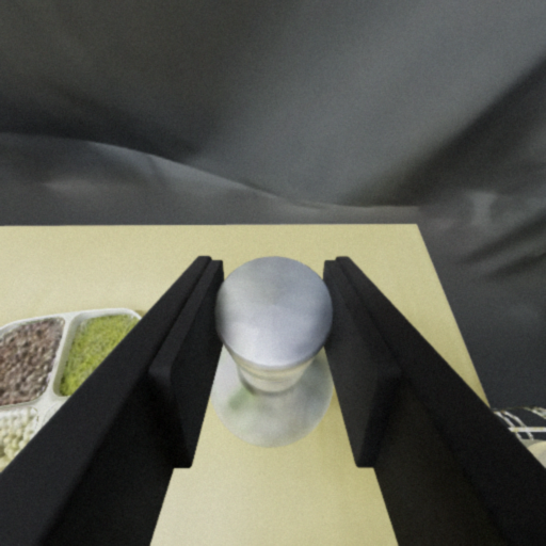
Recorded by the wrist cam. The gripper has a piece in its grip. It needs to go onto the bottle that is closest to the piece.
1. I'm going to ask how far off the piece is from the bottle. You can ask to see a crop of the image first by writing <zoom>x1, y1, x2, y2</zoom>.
<zoom>220, 290, 360, 430</zoom>
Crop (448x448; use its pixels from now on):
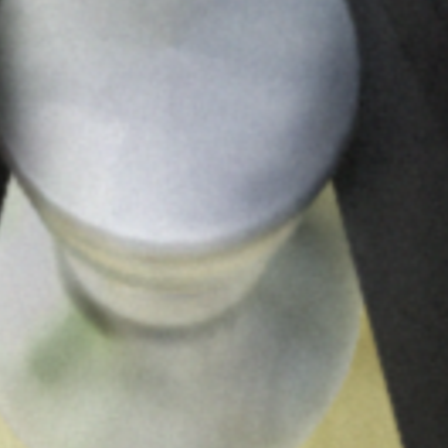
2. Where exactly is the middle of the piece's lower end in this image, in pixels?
(170, 135)
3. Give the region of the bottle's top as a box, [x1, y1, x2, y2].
[37, 31, 302, 296]
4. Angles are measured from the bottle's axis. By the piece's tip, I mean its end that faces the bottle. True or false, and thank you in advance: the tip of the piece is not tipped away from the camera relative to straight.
False
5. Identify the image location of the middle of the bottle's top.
(171, 152)
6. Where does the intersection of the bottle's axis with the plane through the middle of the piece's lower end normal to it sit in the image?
(172, 138)
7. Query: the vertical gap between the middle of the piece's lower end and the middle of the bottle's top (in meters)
0.005
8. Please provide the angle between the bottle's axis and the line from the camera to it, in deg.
17
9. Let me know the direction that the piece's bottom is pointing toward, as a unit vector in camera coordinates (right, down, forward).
[-0.01, 0.49, 0.87]
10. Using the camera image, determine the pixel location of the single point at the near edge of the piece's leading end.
(160, 296)
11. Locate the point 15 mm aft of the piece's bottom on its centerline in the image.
(171, 81)
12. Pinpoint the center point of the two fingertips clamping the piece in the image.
(170, 13)
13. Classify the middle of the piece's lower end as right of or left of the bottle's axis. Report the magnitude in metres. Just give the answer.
0.000 m
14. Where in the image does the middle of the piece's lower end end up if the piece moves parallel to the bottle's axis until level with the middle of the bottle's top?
(169, 149)
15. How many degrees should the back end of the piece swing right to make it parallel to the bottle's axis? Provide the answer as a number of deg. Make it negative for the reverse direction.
0
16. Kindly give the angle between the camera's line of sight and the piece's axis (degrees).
17
